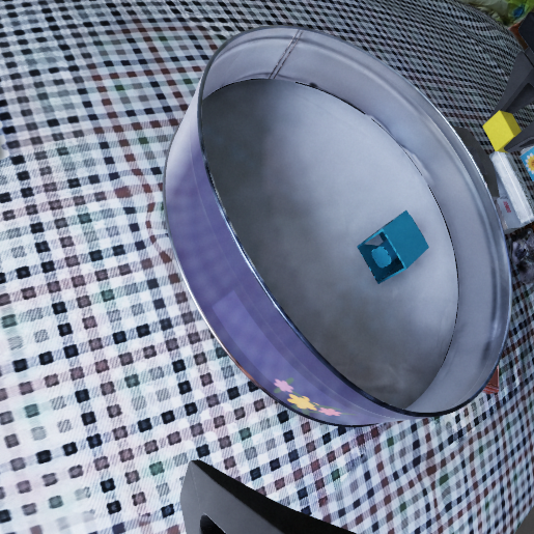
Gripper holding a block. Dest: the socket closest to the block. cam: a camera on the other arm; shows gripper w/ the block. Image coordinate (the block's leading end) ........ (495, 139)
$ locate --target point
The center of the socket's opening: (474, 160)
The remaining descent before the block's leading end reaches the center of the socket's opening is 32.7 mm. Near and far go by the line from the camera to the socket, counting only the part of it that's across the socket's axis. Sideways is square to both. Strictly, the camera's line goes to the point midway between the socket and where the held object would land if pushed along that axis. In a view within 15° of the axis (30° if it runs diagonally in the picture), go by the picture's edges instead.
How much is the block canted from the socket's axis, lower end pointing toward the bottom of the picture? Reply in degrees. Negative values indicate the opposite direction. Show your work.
Lower end at (495, 139)
20 mm back along its center line: (508, 128)
If it were straight, that would be at (508, 128)
The difference has a component of 0.5 px toward the top of the picture
At about 1.14 px/mm, that's 0.5 / 1.14 = 0.4 mm
Its tail end leans asin(0.4 / 20) = 1° that way, so its lower end points toward the bottom of the picture
Final answer: 1

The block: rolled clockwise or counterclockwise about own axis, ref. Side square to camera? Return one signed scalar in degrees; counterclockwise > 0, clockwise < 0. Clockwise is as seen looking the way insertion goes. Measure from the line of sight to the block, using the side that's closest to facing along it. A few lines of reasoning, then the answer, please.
Across its lower end, its midline runs from (488, 127) to (501, 152)
Square to the camera, that would run from (486, 127) to (503, 152)
So it's rolled about 20° clockwise
Final answer: -20

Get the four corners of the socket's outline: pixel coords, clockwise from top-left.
(460, 144), (474, 147), (487, 175), (474, 173)

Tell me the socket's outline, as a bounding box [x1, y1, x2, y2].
[460, 144, 487, 175]

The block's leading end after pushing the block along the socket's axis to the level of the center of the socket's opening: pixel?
(473, 157)
